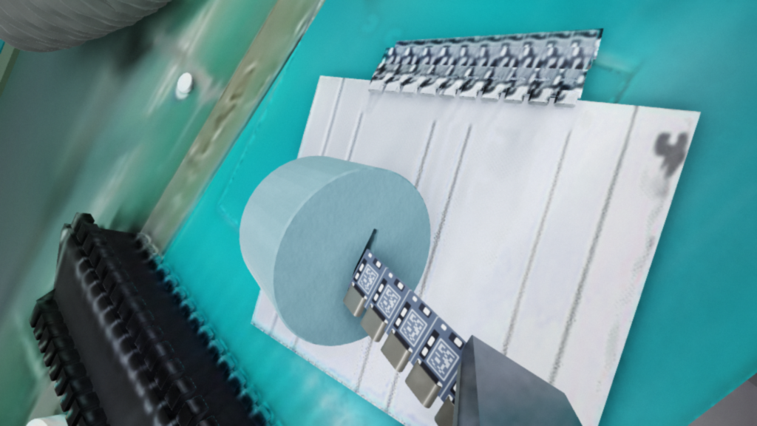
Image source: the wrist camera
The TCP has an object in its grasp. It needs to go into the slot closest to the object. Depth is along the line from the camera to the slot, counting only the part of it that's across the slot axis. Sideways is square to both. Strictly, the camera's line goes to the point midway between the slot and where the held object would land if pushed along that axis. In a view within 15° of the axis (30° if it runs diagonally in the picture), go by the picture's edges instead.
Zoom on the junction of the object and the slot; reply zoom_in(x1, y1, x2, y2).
zoom_in(280, 196, 510, 426)
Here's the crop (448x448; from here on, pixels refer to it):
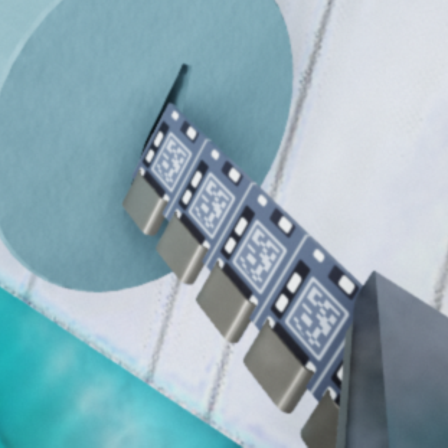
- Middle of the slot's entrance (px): [166, 126]
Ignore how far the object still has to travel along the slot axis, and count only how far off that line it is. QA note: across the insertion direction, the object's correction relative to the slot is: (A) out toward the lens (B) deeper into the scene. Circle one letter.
B
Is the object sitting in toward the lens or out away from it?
in
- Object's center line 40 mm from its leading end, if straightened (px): [322, 285]
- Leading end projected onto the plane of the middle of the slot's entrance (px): [140, 146]
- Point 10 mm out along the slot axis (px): [200, 149]
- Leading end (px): [146, 151]
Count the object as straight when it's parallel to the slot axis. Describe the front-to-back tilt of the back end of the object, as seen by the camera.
Leaning away from the camera
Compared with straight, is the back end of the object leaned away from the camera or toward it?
Away from the camera
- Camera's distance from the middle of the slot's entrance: 10.6 cm
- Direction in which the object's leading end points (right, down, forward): [-0.59, -0.44, 0.68]
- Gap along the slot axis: 1.9 mm
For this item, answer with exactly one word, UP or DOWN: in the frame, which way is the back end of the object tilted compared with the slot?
DOWN
